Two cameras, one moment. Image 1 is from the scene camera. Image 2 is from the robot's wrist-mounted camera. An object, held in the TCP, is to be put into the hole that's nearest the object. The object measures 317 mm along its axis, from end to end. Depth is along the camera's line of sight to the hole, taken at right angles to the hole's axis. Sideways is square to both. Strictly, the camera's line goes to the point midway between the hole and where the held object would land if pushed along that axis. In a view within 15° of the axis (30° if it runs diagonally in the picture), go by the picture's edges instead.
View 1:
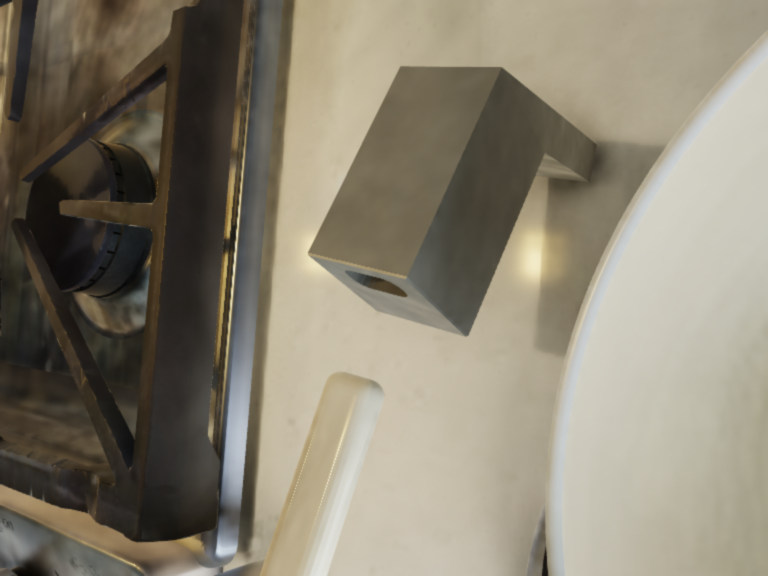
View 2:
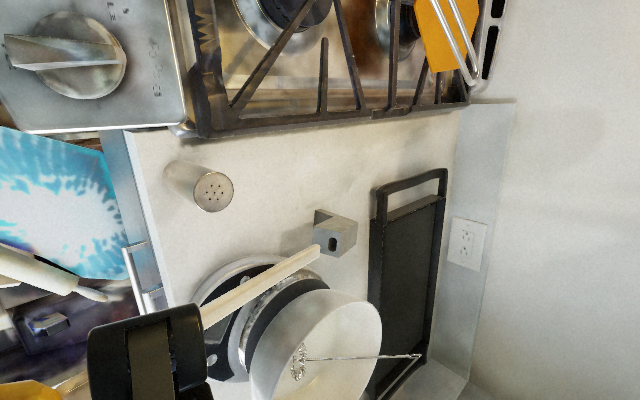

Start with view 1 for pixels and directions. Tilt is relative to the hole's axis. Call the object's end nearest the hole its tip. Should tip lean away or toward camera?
away
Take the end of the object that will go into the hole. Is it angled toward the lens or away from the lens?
Toward the lens
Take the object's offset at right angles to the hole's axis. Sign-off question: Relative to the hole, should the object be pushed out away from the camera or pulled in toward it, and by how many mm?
In toward the camera, 5 mm
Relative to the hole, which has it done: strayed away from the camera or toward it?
away
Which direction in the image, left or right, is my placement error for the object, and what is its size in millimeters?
Right, 5 mm
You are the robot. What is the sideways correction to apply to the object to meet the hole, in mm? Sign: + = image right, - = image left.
-5 mm
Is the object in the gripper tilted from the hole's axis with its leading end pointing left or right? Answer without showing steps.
Left
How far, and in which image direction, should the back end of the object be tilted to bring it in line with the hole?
7° to the left
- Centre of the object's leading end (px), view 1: [359, 376]
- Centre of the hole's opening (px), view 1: [375, 283]
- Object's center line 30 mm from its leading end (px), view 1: [319, 502]
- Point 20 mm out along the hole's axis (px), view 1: [340, 360]
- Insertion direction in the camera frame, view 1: [0.41, -0.88, 0.23]
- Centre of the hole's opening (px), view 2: [332, 244]
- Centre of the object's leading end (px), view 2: [318, 249]
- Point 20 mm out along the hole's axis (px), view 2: [324, 249]
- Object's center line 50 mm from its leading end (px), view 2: [287, 267]
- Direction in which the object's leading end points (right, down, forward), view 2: [0.56, -0.18, 0.81]
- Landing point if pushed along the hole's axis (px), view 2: [326, 244]
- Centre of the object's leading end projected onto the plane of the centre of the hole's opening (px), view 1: [394, 297]
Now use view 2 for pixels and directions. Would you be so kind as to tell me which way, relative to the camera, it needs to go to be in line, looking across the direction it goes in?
Toward the camera
